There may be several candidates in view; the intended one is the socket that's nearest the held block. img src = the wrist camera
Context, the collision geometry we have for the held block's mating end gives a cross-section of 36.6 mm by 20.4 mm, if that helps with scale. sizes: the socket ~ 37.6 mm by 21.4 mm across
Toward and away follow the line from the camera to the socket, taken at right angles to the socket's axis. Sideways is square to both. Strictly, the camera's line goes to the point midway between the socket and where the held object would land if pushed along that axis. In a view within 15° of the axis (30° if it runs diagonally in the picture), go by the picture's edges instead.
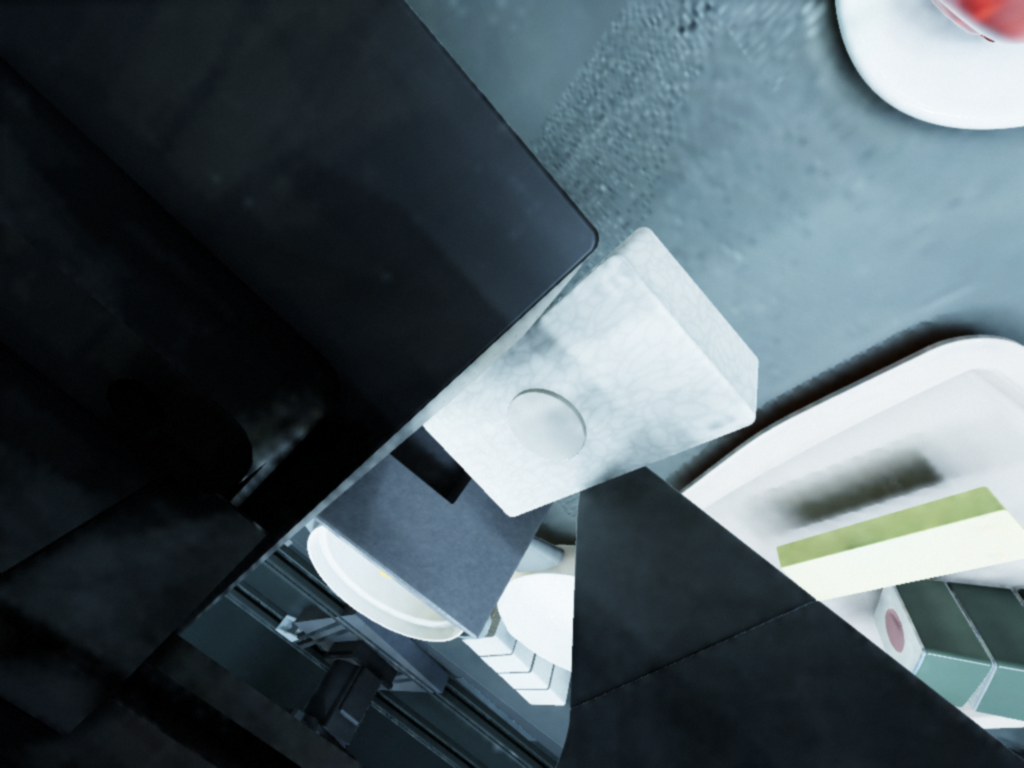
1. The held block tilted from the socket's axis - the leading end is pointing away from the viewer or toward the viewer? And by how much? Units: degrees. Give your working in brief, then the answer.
Leading end at (484, 449)
50 mm back along its center line: (611, 369)
If it were straight, that would be at (581, 402)
The difference has a component of 48.5 px away from the viewer
At about 3.81 px/mm, that's 48.5 / 3.81 = 12.7 mm
Its back end leans asin(12.7 / 50) = 15° that way, so its leading end points toward the viewer
Answer: Toward, 15°

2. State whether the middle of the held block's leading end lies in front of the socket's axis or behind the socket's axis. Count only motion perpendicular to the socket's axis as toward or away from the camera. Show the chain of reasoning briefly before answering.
Leading end at (484, 449), socket at (430, 448)
Gap along the axis ≈ 33.4 mm
Pushed straight in, it lands at (450, 465)
Its miss has a component of 8.7 px away from the viewer
Scale that way ≈ 2.7 px/mm
Offset = 8.7 / 2.7 = 3.2 mm
Answer: Behind

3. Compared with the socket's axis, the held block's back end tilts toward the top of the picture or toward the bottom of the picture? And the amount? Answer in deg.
Up, 3°

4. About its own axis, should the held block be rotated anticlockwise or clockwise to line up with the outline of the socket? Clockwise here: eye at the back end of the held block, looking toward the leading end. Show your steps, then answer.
Across its leading end, its midline runs from (441, 403) to (525, 493)
Matched to the socket, that would run from (437, 408) to (528, 488)
So it's rolled about 6° clockwise
Answer: Anticlockwise

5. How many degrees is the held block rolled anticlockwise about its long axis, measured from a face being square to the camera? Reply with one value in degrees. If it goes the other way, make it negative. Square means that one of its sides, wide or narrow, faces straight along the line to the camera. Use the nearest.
+15

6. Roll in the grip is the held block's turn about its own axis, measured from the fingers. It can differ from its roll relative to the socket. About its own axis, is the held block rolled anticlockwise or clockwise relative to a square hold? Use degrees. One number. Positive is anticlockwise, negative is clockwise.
-5

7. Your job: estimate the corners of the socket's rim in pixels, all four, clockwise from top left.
(409, 393), (486, 457), (452, 504), (369, 437)

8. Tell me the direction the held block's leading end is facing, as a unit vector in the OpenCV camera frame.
[-0.58, 0.45, 0.68]

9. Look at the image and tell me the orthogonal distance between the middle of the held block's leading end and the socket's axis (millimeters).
9.6 mm
